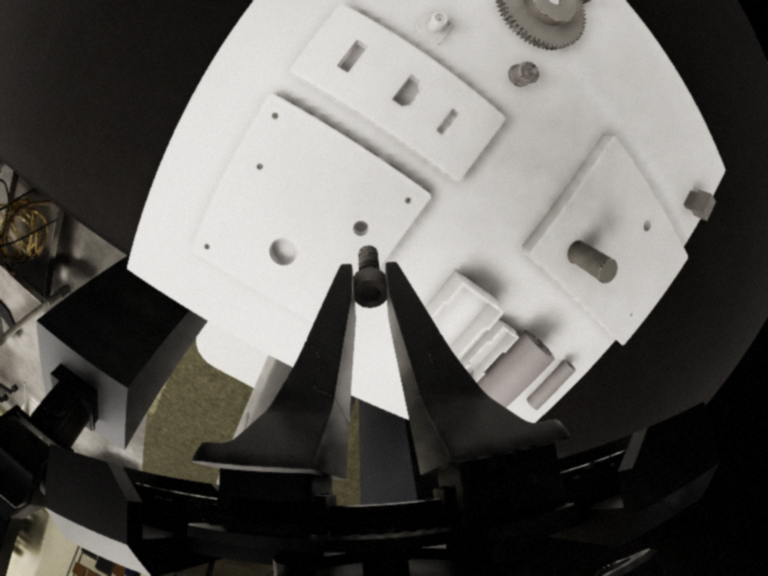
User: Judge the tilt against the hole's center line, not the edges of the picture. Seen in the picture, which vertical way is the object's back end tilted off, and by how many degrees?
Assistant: Down, 11.9°

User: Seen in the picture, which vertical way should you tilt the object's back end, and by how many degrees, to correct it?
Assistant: Up, 11.9°

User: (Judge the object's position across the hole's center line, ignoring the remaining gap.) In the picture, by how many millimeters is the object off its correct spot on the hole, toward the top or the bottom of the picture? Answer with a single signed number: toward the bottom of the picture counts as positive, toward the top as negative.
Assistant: -3.9 mm

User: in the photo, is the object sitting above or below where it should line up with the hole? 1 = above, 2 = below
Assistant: 1

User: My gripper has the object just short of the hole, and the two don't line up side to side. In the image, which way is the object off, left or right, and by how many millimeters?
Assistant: Right, 3.0 mm
